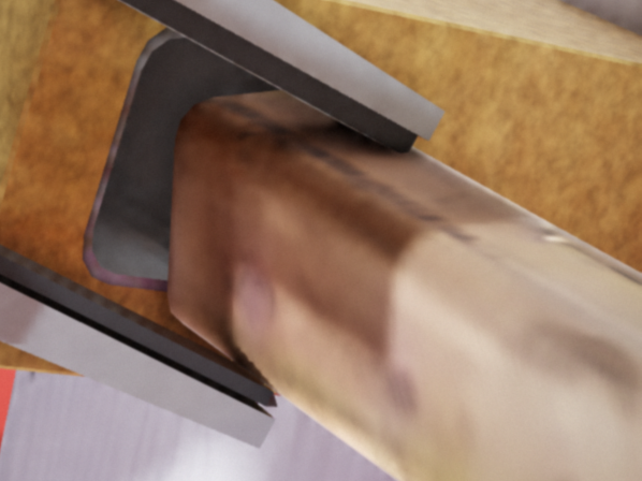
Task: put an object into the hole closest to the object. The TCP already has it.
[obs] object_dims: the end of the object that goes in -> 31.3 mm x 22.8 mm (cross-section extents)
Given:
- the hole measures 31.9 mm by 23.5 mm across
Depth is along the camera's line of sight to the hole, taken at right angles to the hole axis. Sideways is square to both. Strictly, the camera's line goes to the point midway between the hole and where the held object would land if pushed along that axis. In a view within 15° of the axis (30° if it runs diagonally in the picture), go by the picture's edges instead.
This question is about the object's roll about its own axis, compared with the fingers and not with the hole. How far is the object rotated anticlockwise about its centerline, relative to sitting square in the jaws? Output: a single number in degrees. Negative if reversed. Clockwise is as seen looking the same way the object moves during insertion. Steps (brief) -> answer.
Across its leading end, its midline runs from [235, 314] to [249, 89]
Square in the fingers, that would run from [185, 307] to [300, 99]
So it's rolled about 30° anticlockwise
Answer: 30

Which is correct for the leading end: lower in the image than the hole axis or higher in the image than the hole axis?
lower

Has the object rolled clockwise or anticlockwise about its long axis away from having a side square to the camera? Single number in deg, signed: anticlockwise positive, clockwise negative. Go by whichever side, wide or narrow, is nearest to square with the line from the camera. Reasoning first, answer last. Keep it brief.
Across its leading end, its midline runs from [235, 314] to [249, 89]
Square to the camera, that would run from [179, 304] to [305, 102]
So it's rolled about 34° anticlockwise
Answer: 34

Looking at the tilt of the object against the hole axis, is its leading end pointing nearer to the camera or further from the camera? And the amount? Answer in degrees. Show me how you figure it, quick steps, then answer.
Leading end at [242, 203]
50 mm back along its center line: [458, 338]
If it were straight, that would be at [474, 348]
The difference has a component of 18.8 px nearer to the camera
At about 6.2 px/mm, that's 18.8 / 6.2 = 3.0 mm
Its rear end leans asin(3.0 / 50) = 3° that way, so its leading end points further from the camera
Answer: 3° further

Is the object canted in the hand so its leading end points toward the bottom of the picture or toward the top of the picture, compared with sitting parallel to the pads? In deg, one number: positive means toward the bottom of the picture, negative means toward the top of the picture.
-1

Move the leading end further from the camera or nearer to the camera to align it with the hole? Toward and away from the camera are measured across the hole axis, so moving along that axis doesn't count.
nearer

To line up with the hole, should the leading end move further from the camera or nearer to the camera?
nearer

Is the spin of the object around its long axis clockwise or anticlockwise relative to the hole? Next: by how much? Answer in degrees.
15° anticlockwise
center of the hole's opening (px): [192, 163]
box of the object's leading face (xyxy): [162, 85, 322, 320]
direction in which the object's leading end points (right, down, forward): [-0.49, -0.31, 0.81]
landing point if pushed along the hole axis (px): [237, 200]
